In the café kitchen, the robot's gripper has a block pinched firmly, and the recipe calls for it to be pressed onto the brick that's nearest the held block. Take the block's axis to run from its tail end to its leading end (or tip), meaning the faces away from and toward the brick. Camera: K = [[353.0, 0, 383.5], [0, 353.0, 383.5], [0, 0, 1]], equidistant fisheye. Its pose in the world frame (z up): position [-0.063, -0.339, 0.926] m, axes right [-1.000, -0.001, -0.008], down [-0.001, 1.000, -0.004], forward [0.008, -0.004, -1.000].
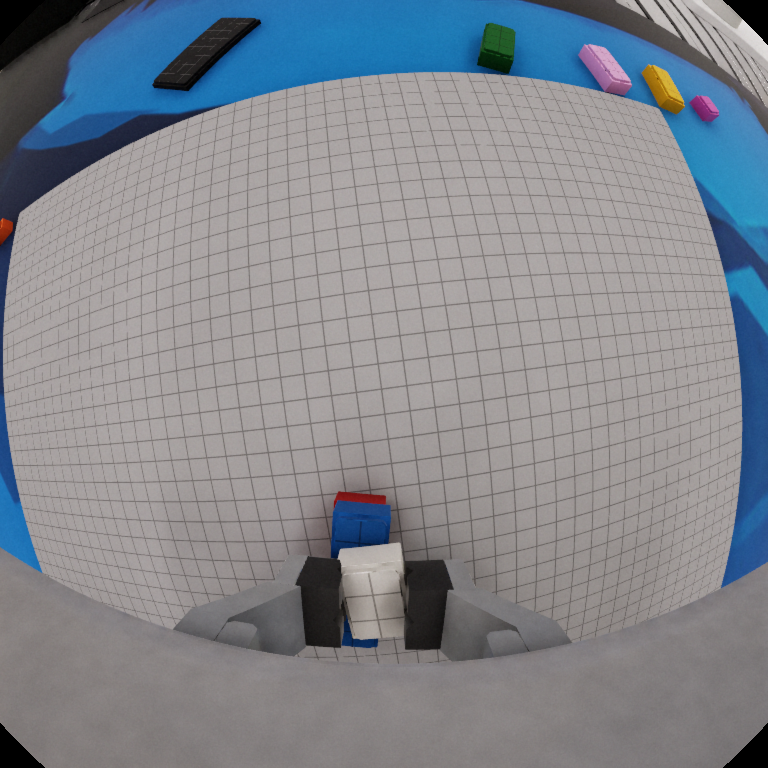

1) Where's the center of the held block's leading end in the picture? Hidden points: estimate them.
(376, 583)

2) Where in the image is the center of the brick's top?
(355, 591)

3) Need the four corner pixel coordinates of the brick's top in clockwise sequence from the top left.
(334, 517), (387, 522), (374, 649), (329, 645)

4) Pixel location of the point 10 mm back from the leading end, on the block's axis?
(375, 604)

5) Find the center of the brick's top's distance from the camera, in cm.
10.6 cm

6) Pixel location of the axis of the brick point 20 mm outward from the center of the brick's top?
(349, 634)

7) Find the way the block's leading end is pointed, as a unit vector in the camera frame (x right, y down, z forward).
[0.00, -0.02, 1.00]

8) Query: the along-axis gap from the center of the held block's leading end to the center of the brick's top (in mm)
3.2

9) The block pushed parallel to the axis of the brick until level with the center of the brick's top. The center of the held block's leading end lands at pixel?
(376, 577)

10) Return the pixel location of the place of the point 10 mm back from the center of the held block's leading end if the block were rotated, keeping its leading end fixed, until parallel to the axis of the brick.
(375, 603)

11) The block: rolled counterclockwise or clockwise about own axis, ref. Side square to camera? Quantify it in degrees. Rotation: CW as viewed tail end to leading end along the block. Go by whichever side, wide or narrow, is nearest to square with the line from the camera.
11 degrees counterclockwise

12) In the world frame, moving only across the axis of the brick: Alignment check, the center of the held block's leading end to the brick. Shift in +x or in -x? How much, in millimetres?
6.0 mm +x

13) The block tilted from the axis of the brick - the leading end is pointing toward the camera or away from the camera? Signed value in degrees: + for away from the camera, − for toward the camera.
-1

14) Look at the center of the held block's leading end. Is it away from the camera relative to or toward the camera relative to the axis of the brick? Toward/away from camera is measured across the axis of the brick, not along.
Toward

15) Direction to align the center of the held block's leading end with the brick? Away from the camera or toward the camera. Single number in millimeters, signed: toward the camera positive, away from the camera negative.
-5.7

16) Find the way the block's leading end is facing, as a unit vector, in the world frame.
[0.00, -0.02, -1.00]

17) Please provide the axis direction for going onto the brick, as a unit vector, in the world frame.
[0.00, 0.00, -1.00]

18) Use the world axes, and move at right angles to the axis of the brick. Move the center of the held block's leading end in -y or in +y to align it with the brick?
+y

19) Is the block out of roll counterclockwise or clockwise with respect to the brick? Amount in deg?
13 degrees counterclockwise

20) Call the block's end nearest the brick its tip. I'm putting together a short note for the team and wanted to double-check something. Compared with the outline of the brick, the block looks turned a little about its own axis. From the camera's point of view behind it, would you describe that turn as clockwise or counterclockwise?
Counterclockwise
